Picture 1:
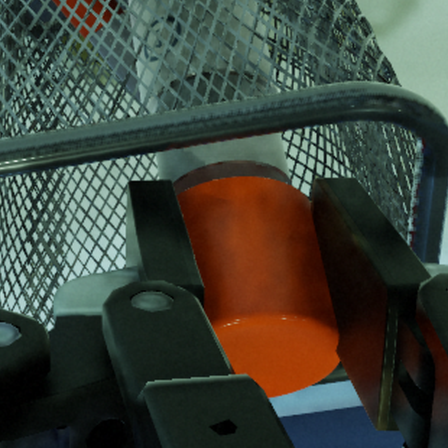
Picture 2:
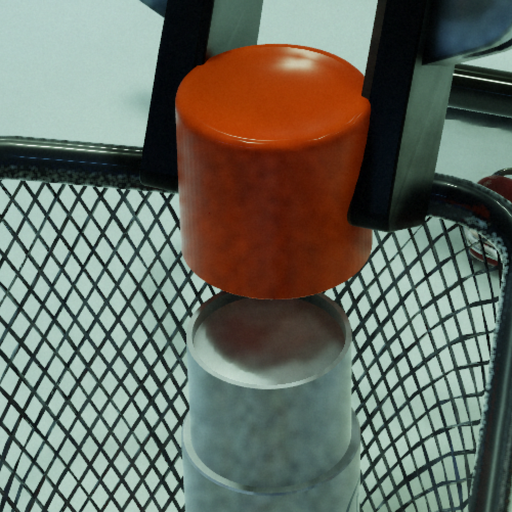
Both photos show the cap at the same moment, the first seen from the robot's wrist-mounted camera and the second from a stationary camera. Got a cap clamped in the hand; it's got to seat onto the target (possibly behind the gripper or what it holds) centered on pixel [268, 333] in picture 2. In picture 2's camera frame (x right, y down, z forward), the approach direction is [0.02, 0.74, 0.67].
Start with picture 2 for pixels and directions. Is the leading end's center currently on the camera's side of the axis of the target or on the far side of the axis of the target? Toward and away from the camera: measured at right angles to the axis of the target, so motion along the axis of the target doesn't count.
far side
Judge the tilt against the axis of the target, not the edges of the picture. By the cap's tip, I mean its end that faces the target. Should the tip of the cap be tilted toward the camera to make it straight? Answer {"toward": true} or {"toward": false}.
{"toward": false}
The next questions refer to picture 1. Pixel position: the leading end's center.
(232, 224)
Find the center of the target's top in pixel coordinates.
(227, 198)
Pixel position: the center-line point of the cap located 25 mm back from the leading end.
(256, 362)
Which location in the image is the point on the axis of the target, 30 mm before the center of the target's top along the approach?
(256, 354)
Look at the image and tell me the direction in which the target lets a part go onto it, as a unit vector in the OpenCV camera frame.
[-0.06, -0.74, 0.67]
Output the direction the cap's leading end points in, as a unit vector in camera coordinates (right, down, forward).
[-0.04, -0.72, 0.70]
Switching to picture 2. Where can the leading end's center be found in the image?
(276, 243)
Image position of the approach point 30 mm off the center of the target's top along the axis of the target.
(266, 162)
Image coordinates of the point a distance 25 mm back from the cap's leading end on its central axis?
(273, 92)
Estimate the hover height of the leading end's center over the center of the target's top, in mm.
10.1 mm
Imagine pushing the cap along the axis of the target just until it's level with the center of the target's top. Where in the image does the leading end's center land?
(277, 298)
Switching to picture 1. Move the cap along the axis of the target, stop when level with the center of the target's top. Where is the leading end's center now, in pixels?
(223, 174)
